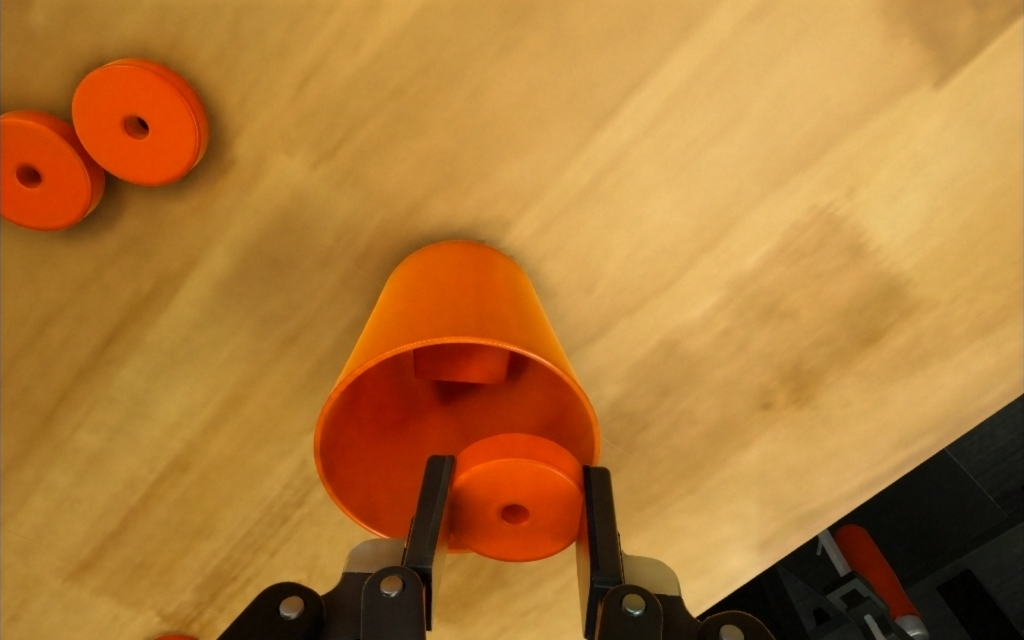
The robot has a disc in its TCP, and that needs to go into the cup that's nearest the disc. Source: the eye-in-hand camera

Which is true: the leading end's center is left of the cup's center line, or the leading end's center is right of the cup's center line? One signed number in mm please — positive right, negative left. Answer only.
+15.0
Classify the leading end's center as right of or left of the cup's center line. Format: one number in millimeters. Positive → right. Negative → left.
+15.0
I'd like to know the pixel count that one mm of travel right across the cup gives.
3.6
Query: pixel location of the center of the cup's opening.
[459, 457]
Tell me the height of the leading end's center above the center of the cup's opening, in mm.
11.8 mm
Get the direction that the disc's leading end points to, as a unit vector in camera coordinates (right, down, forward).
[0.03, -0.53, 0.85]
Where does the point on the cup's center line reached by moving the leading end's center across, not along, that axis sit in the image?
[459, 488]
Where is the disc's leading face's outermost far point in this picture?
[517, 534]
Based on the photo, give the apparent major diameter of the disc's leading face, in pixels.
139 px
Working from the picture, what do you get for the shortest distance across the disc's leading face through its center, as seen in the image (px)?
102 px
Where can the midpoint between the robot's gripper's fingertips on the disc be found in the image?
[516, 486]
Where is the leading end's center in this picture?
[516, 485]
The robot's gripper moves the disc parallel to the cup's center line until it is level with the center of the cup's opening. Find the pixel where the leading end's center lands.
[513, 454]
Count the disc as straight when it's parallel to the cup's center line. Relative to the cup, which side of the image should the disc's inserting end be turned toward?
Left
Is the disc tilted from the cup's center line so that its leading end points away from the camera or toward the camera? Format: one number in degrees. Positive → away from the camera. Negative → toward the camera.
0
